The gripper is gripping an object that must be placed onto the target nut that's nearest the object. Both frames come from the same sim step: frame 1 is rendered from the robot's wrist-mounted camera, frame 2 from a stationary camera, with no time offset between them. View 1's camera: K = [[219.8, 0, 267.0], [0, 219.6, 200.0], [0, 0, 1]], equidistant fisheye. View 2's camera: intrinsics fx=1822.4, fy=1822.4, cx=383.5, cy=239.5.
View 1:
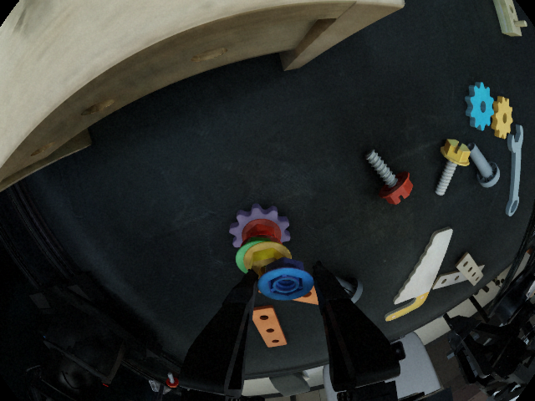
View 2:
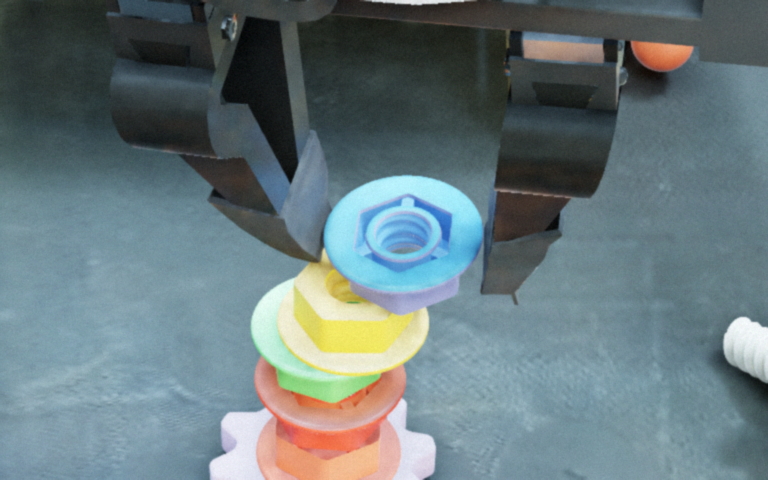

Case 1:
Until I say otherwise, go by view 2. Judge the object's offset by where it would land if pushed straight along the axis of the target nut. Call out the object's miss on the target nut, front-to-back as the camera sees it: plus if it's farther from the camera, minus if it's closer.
+1.4 mm
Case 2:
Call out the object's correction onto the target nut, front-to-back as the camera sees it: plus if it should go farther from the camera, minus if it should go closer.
-1.4 mm
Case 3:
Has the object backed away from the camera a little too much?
Yes
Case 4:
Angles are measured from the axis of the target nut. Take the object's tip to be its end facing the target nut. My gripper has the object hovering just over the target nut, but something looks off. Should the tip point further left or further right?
Further left.
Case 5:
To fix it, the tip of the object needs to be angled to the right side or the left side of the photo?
It needs to be angled to the left side.
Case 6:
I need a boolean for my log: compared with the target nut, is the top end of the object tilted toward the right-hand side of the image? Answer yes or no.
no
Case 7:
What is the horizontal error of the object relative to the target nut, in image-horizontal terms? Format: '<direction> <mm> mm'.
right 11.4 mm
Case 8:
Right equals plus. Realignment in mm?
-11.4 mm
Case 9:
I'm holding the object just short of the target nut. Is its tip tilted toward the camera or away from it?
Away from the camera.
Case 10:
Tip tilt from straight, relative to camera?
5° away from the camera.
